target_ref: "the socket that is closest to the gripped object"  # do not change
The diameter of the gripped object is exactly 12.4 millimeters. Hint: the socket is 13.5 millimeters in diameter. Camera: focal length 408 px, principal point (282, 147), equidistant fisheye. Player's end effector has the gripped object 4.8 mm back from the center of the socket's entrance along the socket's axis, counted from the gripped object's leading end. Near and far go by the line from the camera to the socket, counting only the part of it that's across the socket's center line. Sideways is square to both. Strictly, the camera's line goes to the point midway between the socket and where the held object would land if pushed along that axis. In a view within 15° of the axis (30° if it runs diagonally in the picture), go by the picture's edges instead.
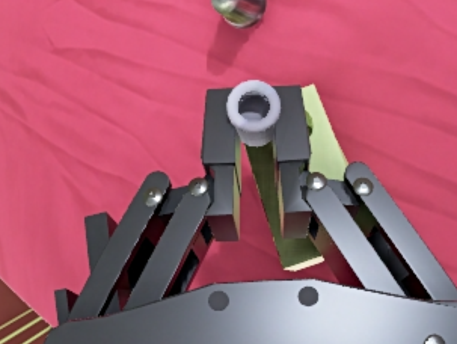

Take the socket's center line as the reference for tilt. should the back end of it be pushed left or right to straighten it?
left

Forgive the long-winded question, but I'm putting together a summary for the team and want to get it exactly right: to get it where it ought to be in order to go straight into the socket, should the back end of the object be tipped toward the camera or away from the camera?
Away

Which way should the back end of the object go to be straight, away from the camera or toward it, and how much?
Away from the camera, 15 degrees.

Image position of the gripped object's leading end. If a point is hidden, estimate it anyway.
(255, 125)

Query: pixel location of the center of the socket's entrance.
(290, 126)

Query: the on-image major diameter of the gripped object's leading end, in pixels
43

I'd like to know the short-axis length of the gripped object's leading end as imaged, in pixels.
42

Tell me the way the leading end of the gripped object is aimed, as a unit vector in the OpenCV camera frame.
[-0.04, 0.13, 0.99]

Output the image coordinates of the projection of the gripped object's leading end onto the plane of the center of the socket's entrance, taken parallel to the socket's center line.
(259, 131)
